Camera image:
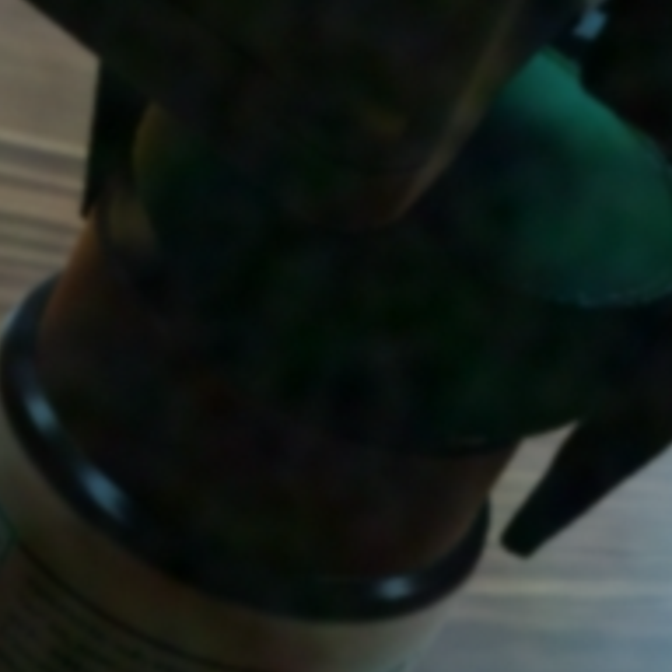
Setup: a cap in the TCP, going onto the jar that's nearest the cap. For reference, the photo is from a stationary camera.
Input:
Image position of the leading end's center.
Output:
(391, 235)
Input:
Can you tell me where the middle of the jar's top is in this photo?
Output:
(332, 288)
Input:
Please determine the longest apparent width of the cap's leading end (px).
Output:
535
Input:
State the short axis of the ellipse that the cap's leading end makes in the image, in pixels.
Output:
287
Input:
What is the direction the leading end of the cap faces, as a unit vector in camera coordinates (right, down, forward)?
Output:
[-0.49, 0.74, 0.46]
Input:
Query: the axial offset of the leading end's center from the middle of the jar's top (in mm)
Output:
5.7
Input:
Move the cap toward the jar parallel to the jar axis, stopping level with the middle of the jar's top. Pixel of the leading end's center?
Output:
(371, 270)
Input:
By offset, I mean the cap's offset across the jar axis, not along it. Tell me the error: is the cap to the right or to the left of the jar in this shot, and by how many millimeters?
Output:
To the right, 3.2 millimeters
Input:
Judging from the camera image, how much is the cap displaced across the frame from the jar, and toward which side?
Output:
3.2 mm toward the right
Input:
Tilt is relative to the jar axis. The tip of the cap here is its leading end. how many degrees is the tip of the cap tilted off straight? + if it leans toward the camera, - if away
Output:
-8°
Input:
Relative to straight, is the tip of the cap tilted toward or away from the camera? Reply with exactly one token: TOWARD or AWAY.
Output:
AWAY
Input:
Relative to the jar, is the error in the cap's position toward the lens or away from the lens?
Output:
Away from the lens
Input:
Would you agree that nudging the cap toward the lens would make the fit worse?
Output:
No
